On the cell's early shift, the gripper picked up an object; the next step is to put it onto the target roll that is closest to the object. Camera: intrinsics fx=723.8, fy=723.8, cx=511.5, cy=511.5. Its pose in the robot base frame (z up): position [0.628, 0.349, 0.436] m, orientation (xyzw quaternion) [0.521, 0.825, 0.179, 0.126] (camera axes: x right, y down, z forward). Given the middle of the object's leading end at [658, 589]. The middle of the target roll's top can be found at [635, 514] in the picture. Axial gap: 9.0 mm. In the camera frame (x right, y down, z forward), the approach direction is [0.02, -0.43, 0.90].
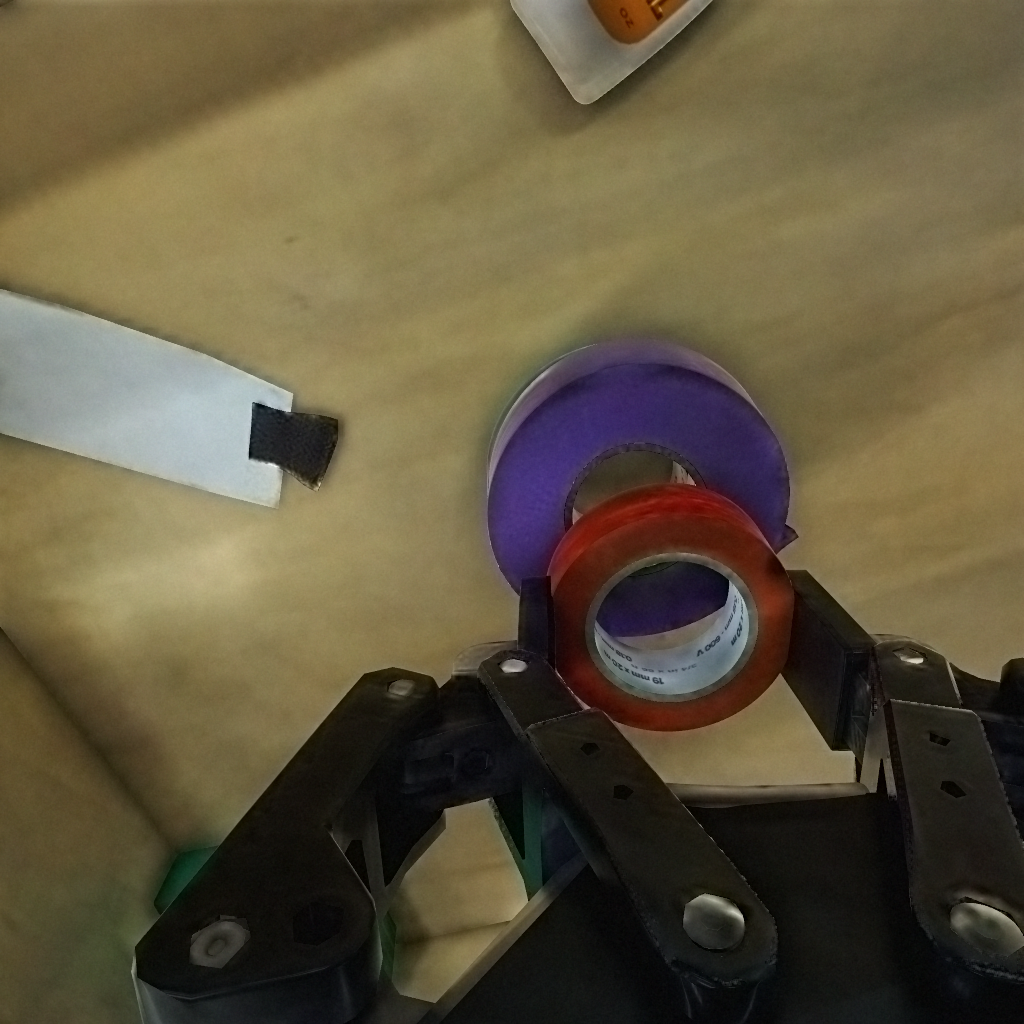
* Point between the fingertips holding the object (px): [657, 604]
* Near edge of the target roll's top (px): [591, 371]
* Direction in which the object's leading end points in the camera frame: [0.03, -0.33, 0.94]
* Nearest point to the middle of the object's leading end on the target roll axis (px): [641, 531]
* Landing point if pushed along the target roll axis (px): [652, 569]
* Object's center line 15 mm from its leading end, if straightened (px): [669, 625]
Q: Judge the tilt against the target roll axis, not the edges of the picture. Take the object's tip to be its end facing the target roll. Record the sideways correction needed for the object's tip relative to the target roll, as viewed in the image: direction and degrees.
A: Right, 2°
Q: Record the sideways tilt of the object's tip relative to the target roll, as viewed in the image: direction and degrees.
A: Left, 2°
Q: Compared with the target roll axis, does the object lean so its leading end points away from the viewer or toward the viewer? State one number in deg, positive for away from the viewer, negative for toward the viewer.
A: 6
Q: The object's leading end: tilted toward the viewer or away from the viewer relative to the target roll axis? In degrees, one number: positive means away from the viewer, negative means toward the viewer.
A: 6
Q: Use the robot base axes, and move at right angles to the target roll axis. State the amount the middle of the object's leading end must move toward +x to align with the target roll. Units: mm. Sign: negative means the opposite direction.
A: -11.5
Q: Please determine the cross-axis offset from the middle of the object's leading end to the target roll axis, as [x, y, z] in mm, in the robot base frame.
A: [-11.5, -11.0, 0.0]
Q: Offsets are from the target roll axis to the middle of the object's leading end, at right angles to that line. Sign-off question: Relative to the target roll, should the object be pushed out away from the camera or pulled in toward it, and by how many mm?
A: In toward the camera, 15.9 mm
